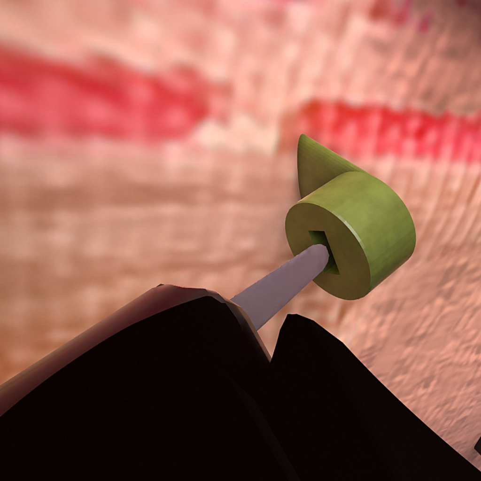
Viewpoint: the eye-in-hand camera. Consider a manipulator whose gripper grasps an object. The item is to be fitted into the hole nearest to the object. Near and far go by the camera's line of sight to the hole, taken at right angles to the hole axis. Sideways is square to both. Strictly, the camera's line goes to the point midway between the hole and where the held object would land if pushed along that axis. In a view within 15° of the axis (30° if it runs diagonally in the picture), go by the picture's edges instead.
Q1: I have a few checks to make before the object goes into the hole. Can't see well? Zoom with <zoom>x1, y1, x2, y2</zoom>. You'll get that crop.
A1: <zoom>240, 140, 410, 310</zoom>
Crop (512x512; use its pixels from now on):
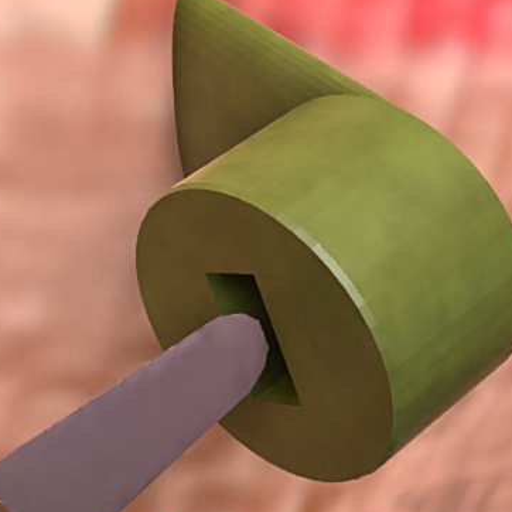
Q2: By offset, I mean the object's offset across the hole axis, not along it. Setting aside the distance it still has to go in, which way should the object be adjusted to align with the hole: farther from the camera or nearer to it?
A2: Farther
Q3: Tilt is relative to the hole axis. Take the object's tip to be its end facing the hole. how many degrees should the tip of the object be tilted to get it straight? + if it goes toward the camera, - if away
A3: -6°
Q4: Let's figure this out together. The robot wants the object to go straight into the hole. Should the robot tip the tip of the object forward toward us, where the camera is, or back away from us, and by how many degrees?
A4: Back away from us, 6 degrees.
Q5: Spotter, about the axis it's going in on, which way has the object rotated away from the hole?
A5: Counterclockwise
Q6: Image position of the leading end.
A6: (264, 331)
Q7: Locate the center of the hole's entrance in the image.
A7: (253, 339)
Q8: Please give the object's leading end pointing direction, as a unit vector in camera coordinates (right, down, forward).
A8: [0.79, -0.52, 0.32]
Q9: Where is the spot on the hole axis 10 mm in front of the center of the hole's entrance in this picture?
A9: (167, 403)
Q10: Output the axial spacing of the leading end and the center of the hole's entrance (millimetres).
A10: 2.1
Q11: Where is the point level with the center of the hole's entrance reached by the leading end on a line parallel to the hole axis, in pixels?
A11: (282, 317)
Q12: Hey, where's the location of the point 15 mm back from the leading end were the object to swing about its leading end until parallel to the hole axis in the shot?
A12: (125, 433)
